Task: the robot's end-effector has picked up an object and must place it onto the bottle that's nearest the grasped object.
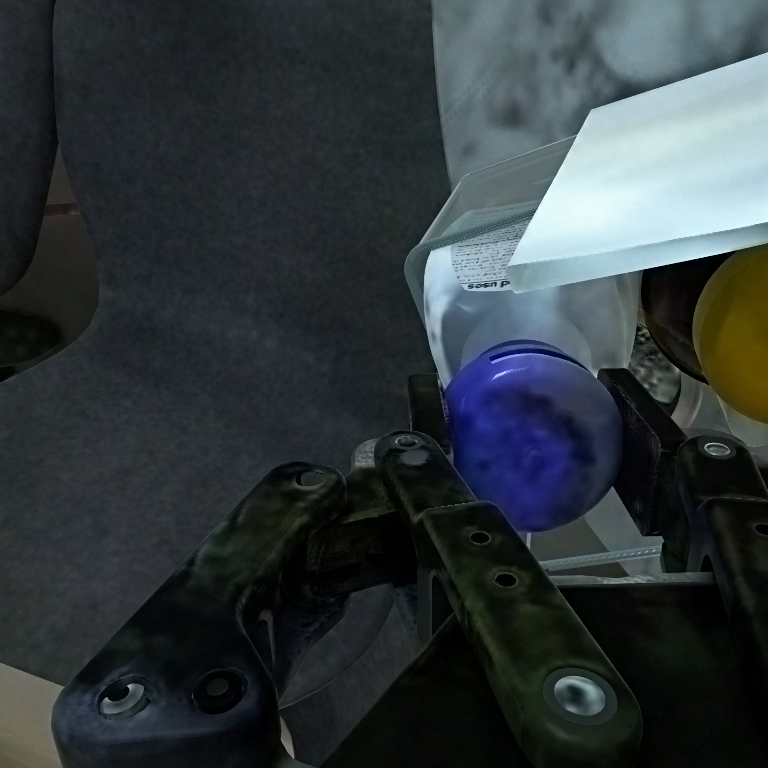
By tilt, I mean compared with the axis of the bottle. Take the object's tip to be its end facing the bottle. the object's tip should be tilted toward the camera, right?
yes

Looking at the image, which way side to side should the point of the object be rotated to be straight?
Right
